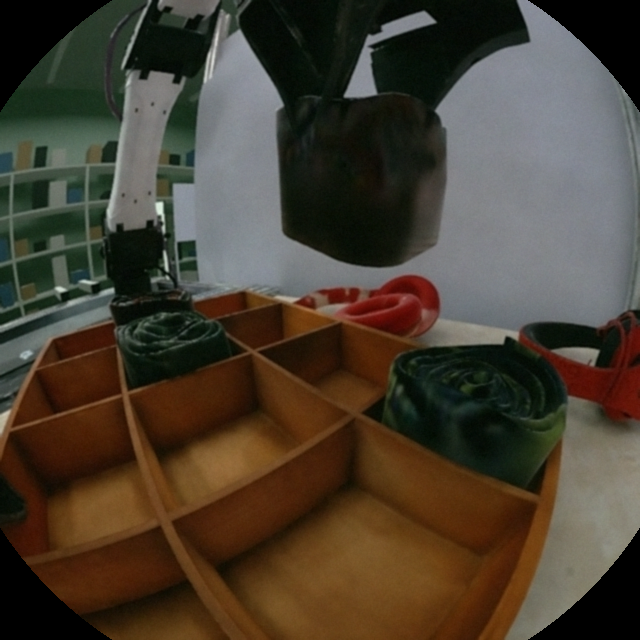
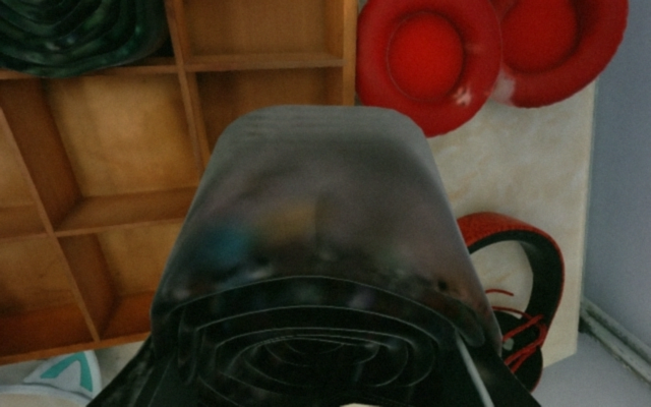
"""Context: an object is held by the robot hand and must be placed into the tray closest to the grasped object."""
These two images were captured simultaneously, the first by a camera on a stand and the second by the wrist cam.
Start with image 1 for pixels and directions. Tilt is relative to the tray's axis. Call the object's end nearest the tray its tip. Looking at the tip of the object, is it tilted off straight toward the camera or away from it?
Away
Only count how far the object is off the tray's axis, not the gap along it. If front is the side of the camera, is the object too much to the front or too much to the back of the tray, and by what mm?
Too much to the back, 9 mm.
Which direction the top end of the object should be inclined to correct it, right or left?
It should be inclined to the left.
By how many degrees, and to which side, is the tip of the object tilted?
4° to the left
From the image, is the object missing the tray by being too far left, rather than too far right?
No
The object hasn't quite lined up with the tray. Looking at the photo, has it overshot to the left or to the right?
It has overshot to the right.
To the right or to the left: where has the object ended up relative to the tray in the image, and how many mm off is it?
To the right, 7 mm
